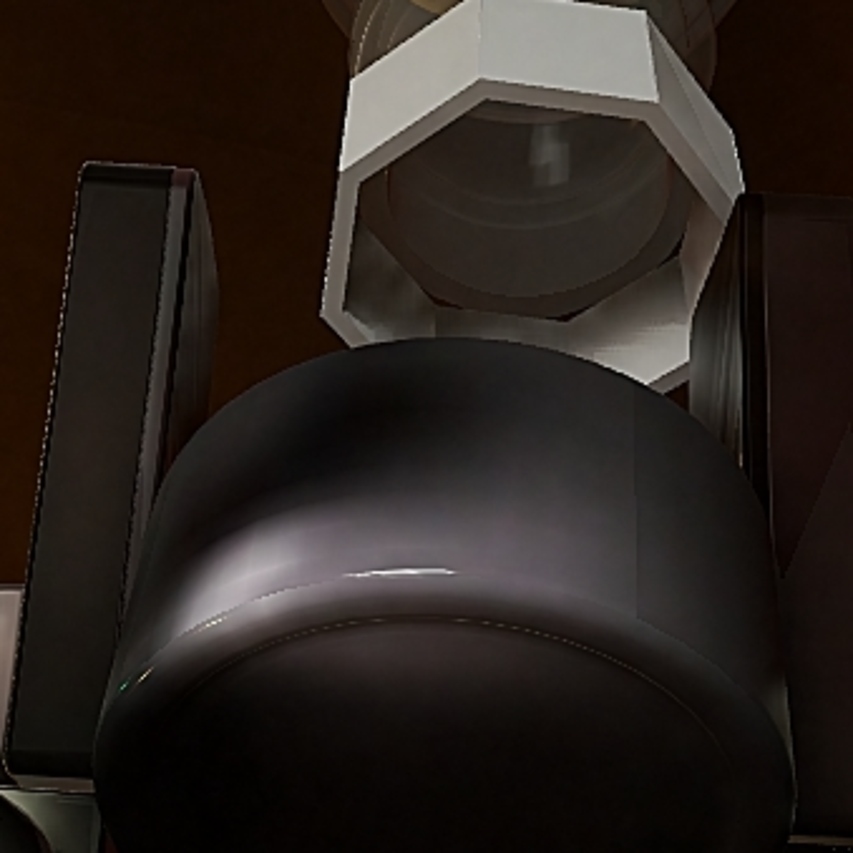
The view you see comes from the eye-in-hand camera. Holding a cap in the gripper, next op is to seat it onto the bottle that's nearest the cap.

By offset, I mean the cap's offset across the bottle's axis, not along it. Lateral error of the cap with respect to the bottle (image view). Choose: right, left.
Left

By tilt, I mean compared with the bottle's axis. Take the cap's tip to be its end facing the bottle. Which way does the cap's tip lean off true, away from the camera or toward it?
Toward

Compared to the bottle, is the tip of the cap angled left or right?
Right.
